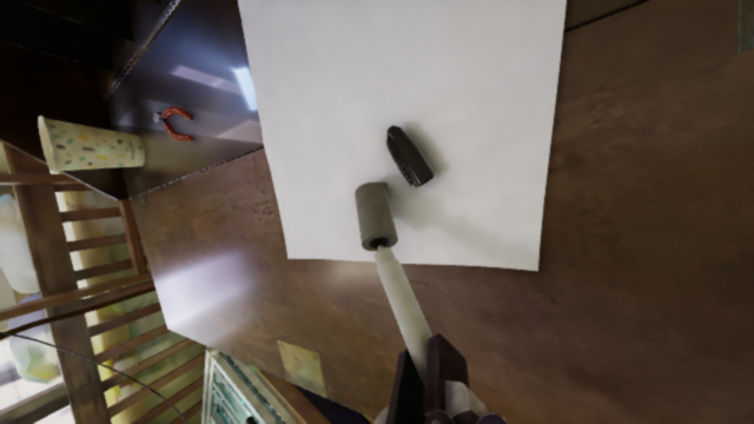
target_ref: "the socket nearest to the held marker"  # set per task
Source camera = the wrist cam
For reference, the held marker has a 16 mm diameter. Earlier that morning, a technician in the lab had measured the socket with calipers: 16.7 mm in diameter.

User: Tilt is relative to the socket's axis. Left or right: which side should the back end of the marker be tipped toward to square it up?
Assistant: Left
